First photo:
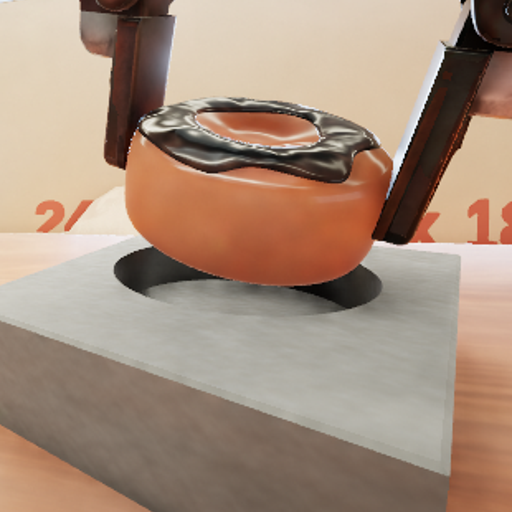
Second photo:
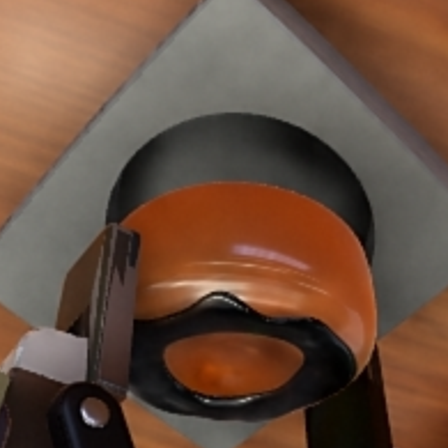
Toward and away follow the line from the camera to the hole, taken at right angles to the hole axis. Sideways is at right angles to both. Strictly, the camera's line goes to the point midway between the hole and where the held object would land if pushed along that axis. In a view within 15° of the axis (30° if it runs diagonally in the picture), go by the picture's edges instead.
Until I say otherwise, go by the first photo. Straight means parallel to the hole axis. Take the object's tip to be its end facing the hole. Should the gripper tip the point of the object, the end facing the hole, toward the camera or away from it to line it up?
Toward the camera
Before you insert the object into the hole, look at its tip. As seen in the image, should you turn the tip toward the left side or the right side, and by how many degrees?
The right side, 10 degrees
